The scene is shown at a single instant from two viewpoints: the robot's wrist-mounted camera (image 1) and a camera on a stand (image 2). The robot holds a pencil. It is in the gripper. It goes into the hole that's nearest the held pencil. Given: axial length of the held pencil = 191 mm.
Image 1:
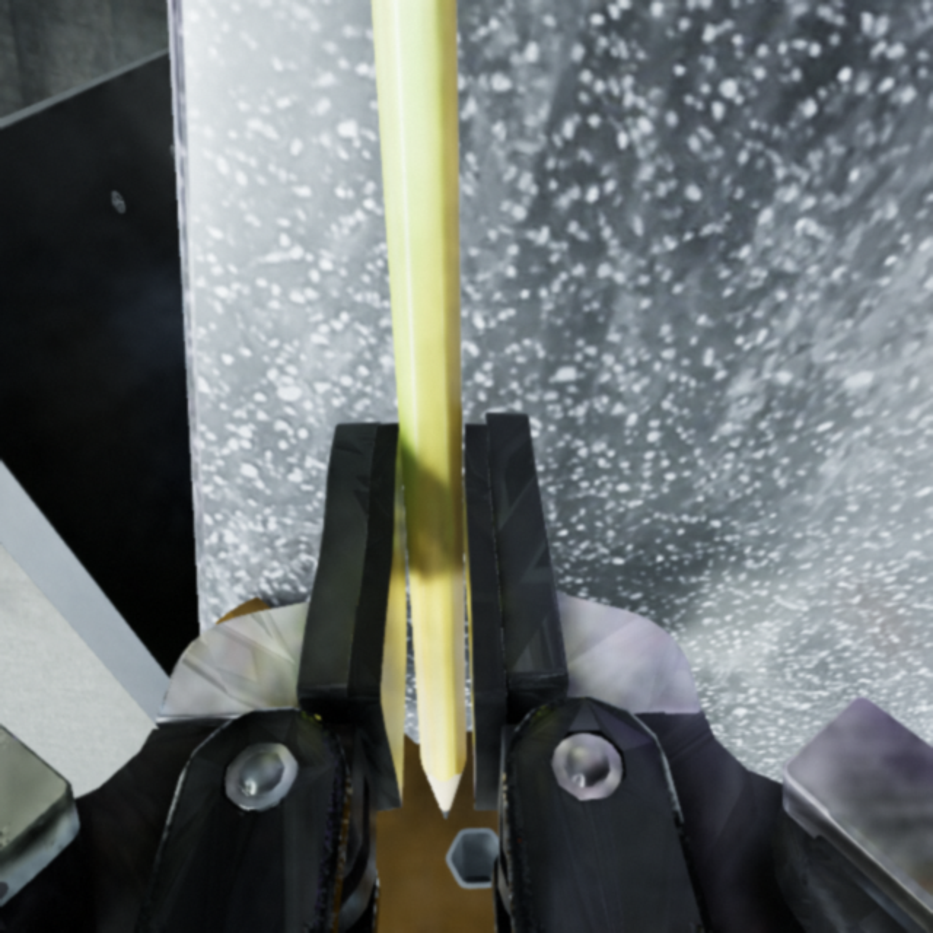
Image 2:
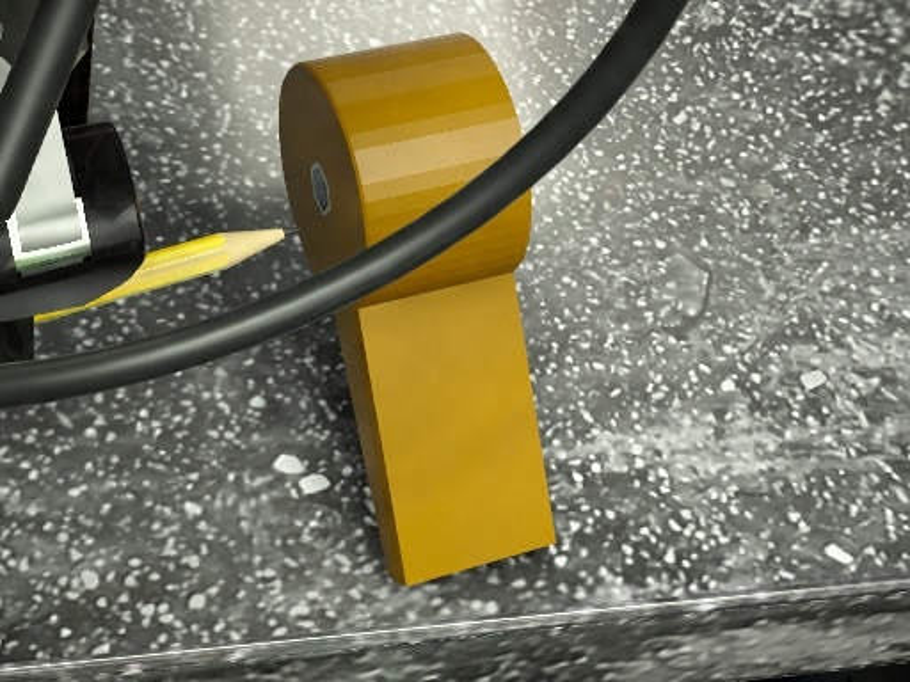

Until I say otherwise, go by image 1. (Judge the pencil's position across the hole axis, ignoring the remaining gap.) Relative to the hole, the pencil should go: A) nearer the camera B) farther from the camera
A
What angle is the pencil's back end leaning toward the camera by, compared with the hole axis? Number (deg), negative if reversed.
-6
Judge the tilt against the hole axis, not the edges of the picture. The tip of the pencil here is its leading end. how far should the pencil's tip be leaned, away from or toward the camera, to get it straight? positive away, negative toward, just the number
+6°
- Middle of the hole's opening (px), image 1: (477, 857)
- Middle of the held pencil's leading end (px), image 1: (446, 817)
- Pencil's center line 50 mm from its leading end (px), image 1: (437, 604)
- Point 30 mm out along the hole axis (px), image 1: (475, 766)
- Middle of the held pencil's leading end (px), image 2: (299, 228)
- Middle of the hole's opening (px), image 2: (320, 189)
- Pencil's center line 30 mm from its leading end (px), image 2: (152, 270)
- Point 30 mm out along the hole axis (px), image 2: (174, 220)
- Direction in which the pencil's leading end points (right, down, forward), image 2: [0.93, -0.29, 0.24]
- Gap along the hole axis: 5.9 mm
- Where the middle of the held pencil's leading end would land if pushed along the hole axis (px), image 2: (328, 222)
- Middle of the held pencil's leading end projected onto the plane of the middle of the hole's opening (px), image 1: (447, 833)
